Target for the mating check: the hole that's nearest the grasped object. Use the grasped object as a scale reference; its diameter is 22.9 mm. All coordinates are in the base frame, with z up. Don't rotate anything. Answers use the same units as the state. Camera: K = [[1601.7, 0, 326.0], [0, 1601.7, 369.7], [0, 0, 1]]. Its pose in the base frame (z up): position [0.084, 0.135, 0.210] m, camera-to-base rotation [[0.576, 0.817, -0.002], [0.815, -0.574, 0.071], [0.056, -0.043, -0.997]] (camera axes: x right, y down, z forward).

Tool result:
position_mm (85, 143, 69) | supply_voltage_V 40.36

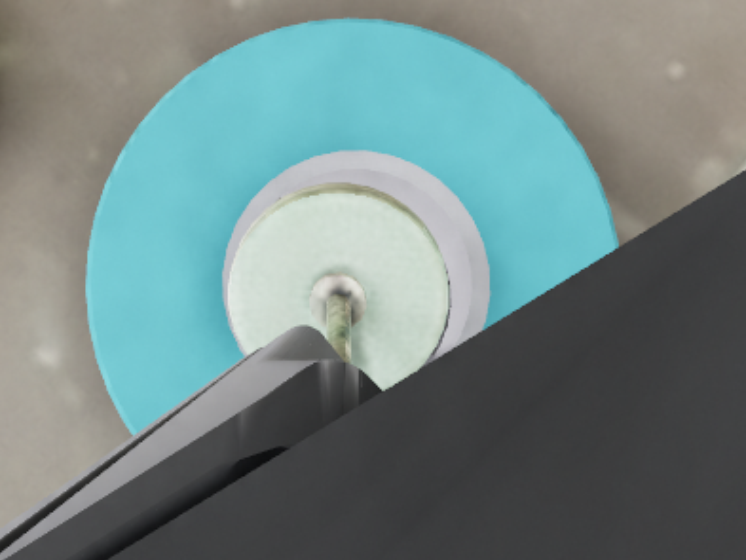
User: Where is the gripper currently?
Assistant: (85, 143, 69)
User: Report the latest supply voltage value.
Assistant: 40.36 V
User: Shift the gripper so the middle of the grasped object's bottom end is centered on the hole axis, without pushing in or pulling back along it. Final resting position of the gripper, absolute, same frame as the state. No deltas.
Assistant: (86, 145, 69)
